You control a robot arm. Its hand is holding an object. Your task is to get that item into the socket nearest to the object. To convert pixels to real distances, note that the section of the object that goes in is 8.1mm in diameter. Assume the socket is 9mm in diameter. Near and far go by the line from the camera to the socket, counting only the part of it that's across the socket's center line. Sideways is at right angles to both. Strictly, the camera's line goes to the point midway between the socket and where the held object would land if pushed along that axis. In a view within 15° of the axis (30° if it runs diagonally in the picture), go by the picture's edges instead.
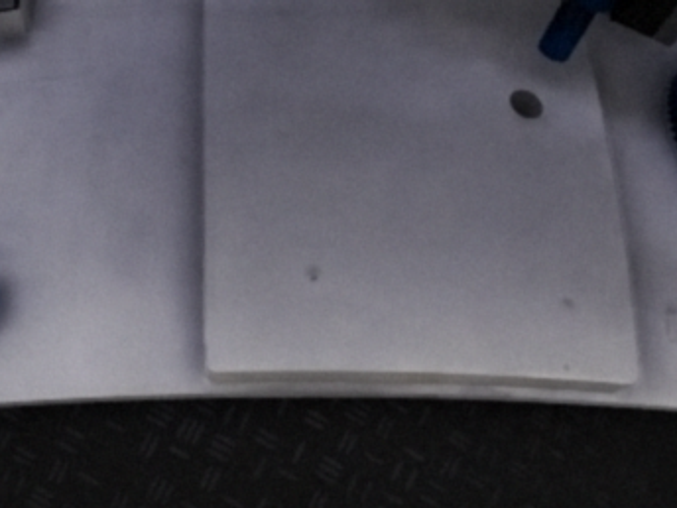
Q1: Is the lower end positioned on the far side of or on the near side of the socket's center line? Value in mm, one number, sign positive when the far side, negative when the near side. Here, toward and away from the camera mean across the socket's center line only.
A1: 6.7
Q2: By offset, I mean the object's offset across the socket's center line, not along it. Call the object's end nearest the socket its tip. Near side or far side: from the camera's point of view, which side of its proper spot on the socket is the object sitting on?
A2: Far side
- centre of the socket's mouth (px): [526, 103]
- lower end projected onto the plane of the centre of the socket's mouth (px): [530, 84]
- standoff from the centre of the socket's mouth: 16.5 mm
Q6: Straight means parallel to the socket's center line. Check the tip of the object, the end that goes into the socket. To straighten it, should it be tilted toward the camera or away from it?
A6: Away from it
